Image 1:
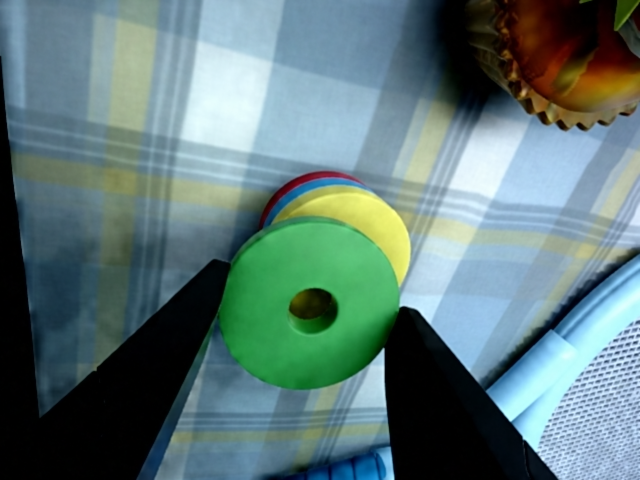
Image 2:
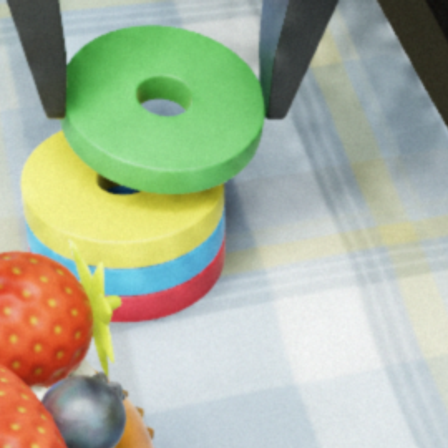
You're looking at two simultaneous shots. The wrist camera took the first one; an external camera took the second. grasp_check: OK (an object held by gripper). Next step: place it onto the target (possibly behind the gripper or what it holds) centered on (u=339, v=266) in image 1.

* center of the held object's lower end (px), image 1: (308, 298)
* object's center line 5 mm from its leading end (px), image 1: (311, 306)
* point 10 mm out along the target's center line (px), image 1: (349, 285)
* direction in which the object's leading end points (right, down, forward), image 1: [-0.17, -0.25, 0.95]
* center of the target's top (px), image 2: (123, 176)
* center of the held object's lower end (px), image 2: (161, 120)
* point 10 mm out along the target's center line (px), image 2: (121, 140)
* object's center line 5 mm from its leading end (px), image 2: (163, 104)
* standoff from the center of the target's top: 10.1 mm
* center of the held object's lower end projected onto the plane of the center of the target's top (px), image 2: (163, 155)
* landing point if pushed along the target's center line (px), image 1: (302, 277)
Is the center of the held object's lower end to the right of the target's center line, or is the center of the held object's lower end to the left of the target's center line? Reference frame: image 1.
left
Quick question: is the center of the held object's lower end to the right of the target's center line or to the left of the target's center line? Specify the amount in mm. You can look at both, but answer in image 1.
left, 11.2 mm
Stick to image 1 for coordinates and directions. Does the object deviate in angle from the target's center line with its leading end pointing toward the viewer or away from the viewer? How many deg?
away, 10.6°
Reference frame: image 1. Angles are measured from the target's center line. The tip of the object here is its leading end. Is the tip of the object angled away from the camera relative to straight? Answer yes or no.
yes
